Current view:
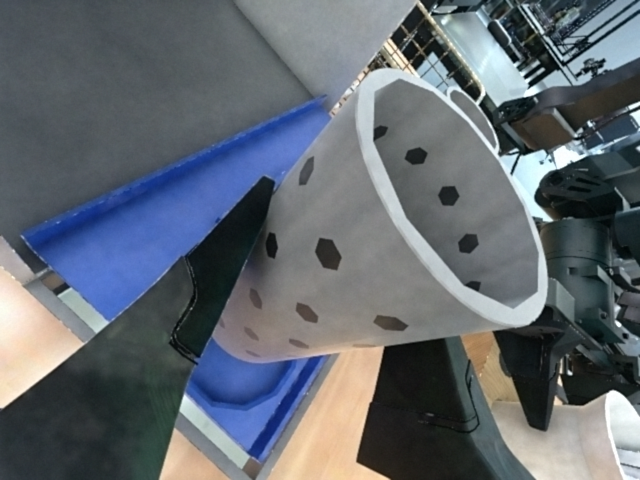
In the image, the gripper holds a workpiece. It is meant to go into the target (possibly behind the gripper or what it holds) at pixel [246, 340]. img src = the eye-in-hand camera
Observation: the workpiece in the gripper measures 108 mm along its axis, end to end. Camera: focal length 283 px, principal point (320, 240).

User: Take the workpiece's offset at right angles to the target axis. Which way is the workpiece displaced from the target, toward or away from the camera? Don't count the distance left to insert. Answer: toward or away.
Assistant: away
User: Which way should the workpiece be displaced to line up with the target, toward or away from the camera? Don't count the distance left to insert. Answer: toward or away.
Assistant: toward
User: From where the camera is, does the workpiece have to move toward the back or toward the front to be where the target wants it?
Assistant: front
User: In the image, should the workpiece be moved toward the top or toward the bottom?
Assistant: Bottom
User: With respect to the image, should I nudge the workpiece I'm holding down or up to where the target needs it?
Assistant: down
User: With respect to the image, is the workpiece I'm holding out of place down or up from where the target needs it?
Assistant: up
